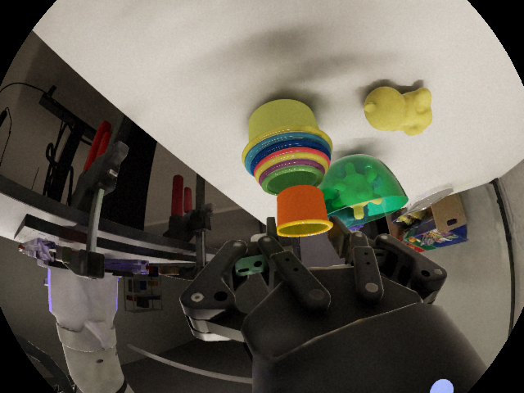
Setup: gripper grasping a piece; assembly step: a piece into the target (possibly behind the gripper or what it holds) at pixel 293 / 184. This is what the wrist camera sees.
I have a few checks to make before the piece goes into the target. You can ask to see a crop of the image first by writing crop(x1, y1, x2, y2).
crop(260, 150, 360, 250)
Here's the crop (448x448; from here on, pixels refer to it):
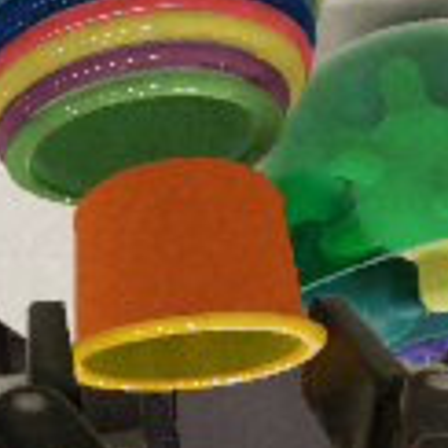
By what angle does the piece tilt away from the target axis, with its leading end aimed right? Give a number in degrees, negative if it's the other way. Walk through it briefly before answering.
Leading end at (176, 198)
30 mm back along its center line: (190, 342)
If it were straight, that would be at (200, 343)
The difference has a component of 9.5 px left
At about 5.23 px/mm, that's 9.5 / 5.23 = 1.8 mm
Its back end leans asin(1.8 / 30) = 3° that way, so its leading end points right
Answer: 3
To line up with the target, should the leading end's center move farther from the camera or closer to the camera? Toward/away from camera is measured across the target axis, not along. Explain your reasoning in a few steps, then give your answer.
Leading end at (176, 198), target at (147, 155)
Gap along the axis ≈ 5.8 mm
Pushed straight in, it lands at (171, 172)
Its miss has a component of 20.7 px farther from the camera
Scale that way ≈ 2.01 px/mm
Offset = 20.7 / 2.01 = 10.3 mm
Answer: Closer
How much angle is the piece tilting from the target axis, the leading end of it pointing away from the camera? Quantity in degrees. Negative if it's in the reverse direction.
3
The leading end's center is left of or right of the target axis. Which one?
Right
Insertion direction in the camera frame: [-0.09, -0.92, 0.37]
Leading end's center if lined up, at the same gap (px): (151, 183)
